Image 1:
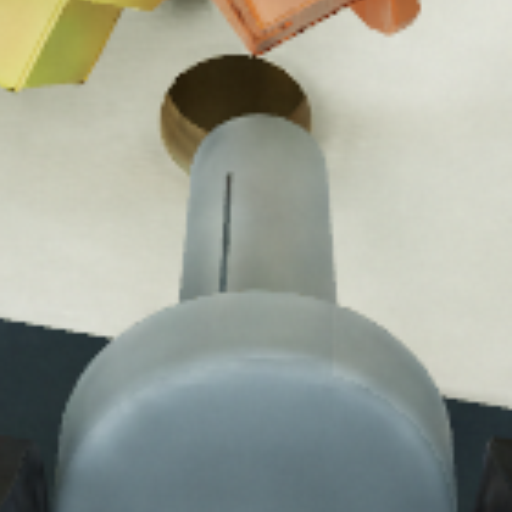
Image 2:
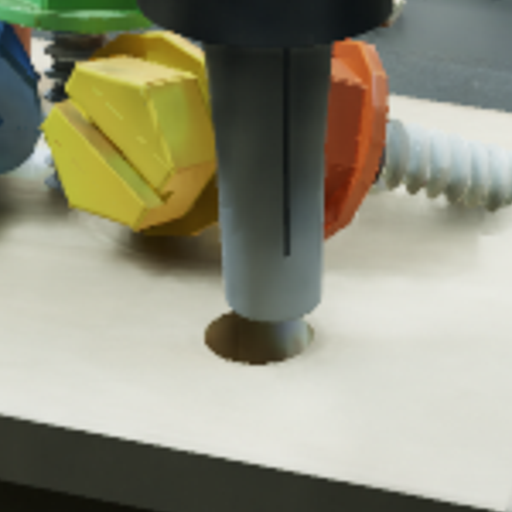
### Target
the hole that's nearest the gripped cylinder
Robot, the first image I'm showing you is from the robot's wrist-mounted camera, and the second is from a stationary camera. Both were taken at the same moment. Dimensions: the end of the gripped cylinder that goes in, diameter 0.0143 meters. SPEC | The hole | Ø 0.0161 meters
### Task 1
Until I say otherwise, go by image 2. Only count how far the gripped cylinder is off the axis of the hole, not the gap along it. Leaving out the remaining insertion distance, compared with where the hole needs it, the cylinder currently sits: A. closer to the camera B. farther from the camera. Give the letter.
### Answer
A
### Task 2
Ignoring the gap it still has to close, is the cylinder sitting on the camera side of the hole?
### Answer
Yes
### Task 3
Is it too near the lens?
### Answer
Yes
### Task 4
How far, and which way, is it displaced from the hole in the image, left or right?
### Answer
2.2 mm right
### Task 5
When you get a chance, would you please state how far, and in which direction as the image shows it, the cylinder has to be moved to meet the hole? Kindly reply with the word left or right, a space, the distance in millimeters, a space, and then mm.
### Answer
left 2.2 mm
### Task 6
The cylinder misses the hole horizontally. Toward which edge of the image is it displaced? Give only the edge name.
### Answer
right
